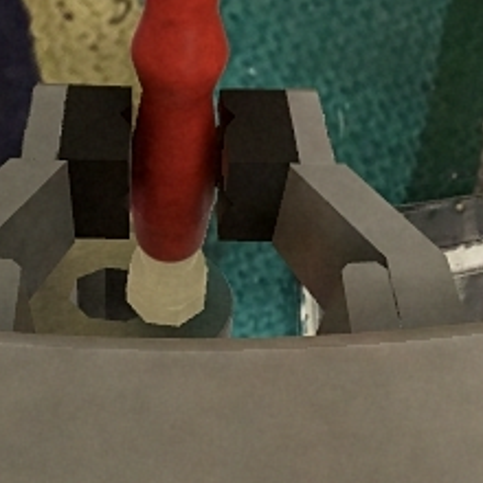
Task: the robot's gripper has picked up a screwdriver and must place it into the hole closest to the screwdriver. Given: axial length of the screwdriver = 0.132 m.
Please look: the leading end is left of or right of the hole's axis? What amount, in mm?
right, 10.3 mm
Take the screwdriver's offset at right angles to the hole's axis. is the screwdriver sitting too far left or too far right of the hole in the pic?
too far right
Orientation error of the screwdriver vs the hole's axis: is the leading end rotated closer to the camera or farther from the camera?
farther
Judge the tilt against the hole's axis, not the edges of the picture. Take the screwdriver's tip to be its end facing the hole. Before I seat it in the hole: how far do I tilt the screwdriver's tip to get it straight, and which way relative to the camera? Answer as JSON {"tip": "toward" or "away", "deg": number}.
{"tip": "toward", "deg": 19}
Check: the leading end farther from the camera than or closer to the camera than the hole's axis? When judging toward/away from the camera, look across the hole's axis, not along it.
closer
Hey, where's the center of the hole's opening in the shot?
(115, 293)
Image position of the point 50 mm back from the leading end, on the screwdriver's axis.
(176, 104)
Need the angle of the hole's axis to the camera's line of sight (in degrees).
52 degrees
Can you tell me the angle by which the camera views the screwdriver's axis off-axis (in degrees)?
33 degrees
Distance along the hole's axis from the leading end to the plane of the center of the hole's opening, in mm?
4.9 mm
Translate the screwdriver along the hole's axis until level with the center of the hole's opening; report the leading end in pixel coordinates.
(165, 313)
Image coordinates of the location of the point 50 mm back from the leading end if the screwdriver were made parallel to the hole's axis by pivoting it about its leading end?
(176, 51)
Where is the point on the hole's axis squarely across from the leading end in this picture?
(114, 274)
